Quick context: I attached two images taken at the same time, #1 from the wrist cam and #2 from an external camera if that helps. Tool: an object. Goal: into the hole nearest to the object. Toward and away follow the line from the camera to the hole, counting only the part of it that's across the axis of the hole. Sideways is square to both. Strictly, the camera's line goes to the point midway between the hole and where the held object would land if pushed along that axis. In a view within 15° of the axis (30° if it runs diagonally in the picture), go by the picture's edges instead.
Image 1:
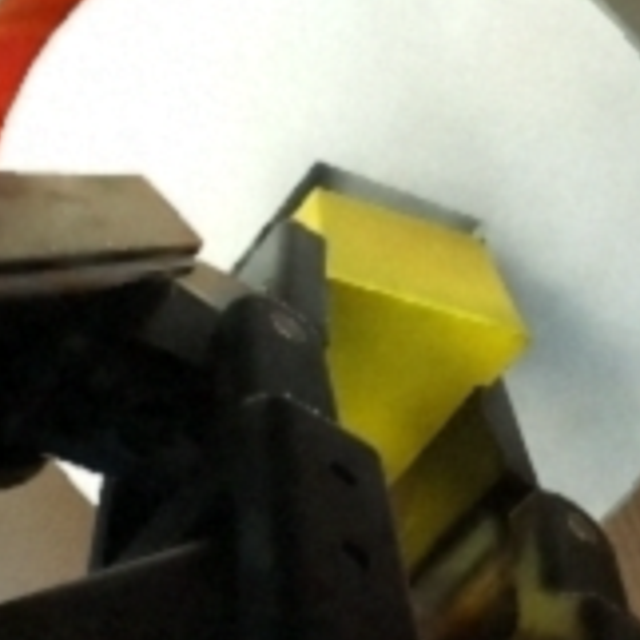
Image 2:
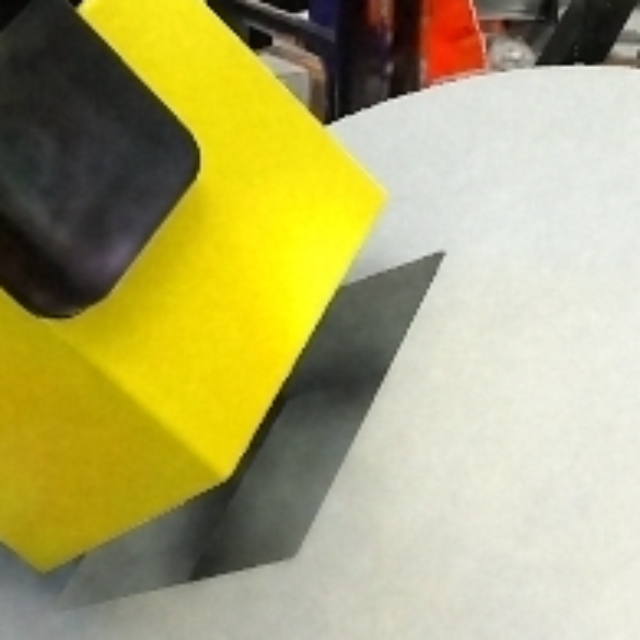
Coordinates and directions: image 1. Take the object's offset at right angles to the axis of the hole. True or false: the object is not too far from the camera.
False
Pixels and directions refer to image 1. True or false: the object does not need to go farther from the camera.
True
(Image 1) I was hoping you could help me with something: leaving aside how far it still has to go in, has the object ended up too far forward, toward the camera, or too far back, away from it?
back
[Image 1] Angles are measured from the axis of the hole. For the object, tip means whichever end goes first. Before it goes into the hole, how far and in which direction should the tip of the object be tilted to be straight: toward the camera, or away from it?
2° away from the camera
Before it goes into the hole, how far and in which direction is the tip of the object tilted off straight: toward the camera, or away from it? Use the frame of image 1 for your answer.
2° toward the camera
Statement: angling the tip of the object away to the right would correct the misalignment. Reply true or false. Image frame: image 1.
true
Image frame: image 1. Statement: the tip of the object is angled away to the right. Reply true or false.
false
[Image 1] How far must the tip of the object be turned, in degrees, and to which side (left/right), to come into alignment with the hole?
12 degrees, right
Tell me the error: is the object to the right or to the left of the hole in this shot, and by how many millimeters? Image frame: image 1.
To the right, 1.1 millimeters
